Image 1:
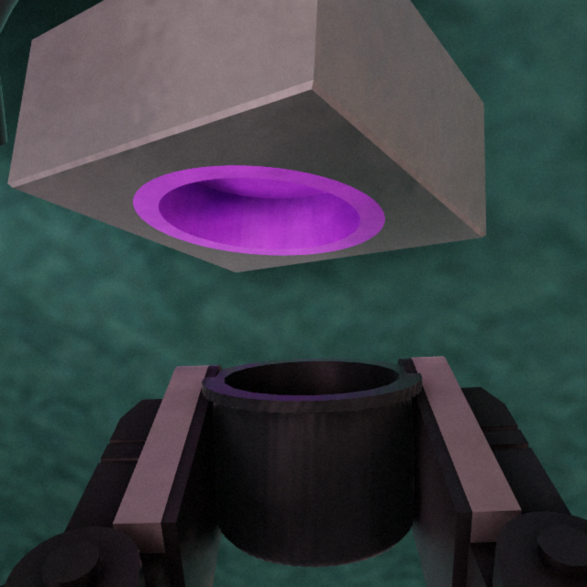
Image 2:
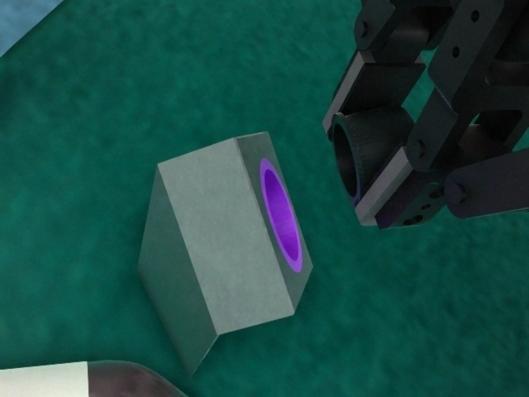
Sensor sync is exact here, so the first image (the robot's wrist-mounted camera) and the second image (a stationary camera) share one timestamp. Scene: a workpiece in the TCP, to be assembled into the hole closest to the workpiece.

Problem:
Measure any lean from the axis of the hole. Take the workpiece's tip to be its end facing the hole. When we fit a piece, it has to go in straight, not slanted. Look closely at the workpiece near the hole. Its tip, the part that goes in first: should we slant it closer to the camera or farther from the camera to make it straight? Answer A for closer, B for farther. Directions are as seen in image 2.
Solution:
B

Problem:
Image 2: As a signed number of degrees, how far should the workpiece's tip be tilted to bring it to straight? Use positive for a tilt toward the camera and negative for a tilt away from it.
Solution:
-16.8°

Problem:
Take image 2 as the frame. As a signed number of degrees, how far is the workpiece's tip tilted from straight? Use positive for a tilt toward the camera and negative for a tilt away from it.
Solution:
+16.8°

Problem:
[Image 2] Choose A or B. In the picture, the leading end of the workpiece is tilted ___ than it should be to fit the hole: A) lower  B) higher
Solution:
B

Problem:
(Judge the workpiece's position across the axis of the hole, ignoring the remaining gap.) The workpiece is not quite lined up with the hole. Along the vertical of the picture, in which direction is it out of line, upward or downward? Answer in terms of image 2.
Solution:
Upward

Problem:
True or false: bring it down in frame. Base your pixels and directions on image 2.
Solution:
True
